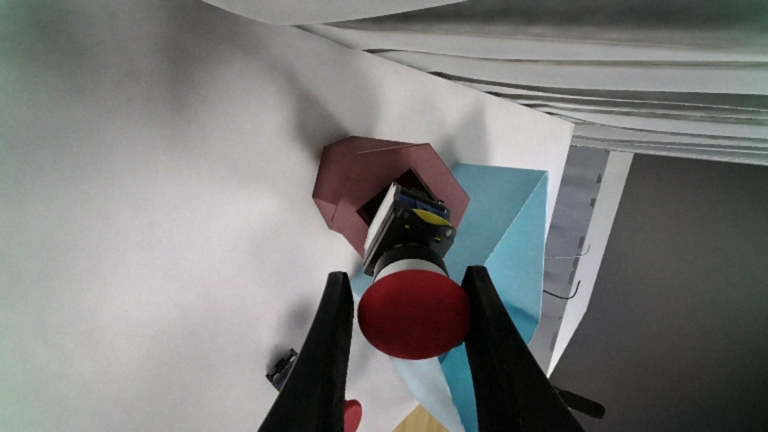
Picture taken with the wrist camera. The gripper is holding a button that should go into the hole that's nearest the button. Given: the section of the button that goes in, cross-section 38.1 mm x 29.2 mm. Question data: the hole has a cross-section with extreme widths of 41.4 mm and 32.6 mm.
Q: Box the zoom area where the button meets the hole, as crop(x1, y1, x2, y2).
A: crop(240, 100, 520, 380)
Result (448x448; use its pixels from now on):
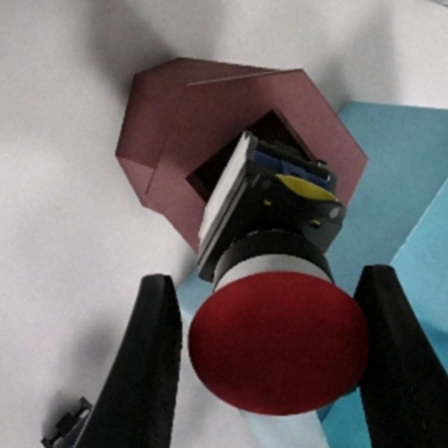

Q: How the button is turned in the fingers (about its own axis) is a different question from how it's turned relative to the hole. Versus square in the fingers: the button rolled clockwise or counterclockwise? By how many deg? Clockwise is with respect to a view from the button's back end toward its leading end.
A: 29° clockwise

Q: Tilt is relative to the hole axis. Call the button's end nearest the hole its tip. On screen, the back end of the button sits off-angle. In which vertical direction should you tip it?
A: Up

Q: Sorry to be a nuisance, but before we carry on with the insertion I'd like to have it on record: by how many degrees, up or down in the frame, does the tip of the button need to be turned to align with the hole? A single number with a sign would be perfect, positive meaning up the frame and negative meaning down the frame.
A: -16°

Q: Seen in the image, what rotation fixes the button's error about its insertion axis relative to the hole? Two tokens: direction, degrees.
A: clockwise 27

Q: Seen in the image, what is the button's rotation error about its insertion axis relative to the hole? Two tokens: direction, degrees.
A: anticlockwise 27

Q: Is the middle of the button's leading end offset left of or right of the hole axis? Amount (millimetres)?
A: 0.5 mm right

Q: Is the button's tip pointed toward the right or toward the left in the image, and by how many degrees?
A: Toward the right, 4°

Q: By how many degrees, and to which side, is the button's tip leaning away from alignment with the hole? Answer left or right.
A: 4 degrees, right

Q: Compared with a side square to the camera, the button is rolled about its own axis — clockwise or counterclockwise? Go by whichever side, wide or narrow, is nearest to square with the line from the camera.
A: Clockwise
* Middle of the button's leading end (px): (263,185)
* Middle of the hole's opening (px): (257,177)
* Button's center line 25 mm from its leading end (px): (266,225)
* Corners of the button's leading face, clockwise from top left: (246,124), (326,160), (278,238), (203,208)
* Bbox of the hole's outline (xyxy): [184, 105, 330, 245]
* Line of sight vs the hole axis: 13°
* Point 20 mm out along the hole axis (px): (264,189)
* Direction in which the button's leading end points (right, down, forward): [0.02, -0.47, 0.88]

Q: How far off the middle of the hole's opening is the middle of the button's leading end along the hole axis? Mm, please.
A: Hard to tell when looking along the axis: probably 0 to 18 mm. A side view would settle it.
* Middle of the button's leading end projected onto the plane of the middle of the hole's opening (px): (259,177)
